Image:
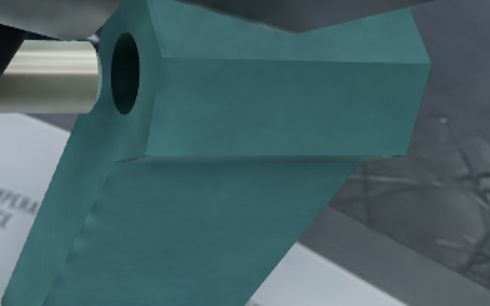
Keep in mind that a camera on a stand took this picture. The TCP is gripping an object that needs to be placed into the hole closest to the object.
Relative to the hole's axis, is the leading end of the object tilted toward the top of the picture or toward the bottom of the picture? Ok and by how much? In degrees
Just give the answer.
1° up
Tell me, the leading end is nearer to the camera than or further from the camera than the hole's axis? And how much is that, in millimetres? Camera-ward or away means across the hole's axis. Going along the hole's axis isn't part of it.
3.6 mm nearer
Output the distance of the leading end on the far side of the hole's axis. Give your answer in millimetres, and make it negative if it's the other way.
-3.6
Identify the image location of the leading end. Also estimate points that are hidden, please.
(93,77)
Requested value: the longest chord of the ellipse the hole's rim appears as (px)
83
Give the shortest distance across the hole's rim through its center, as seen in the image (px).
29
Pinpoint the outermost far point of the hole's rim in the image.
(110,73)
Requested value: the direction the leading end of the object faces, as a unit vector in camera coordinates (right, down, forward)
[0.95, -0.03, 0.30]
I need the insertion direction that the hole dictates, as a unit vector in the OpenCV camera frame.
[0.95, -0.03, 0.31]
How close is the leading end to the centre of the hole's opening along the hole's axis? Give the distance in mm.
5.1 mm
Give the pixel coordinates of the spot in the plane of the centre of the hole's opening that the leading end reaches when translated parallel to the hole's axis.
(136,78)
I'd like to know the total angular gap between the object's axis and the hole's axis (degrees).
1
